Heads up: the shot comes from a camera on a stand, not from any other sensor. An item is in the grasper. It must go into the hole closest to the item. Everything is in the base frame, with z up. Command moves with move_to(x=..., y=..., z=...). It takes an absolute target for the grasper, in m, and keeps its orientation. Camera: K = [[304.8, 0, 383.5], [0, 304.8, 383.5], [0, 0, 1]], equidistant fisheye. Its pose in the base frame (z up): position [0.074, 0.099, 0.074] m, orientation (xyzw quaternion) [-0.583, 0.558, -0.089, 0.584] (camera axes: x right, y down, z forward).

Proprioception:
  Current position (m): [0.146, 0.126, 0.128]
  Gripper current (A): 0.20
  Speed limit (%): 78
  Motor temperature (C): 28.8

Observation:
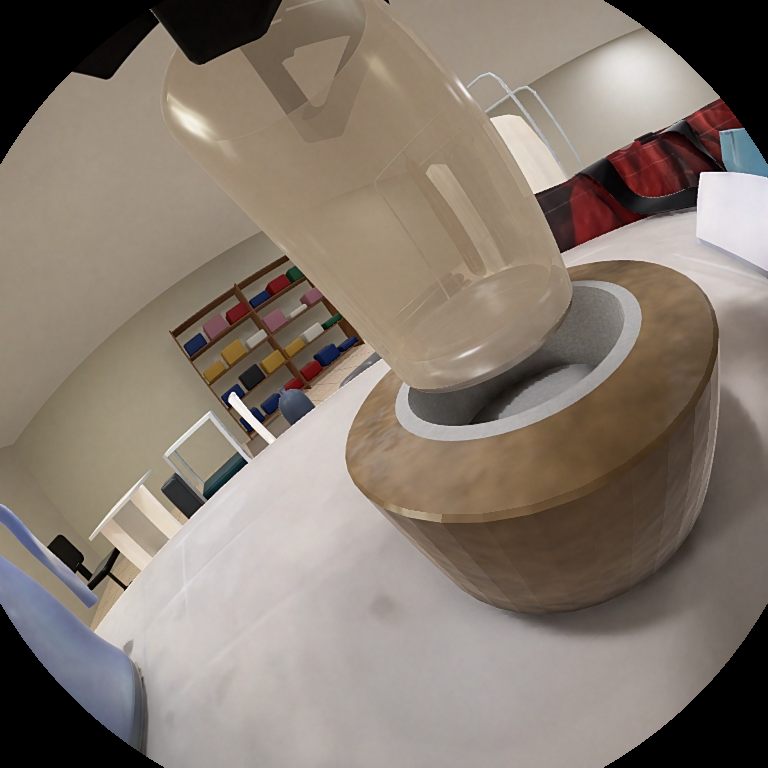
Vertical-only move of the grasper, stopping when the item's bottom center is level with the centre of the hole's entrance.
move_to(x=0.146, y=0.126, z=0.126)
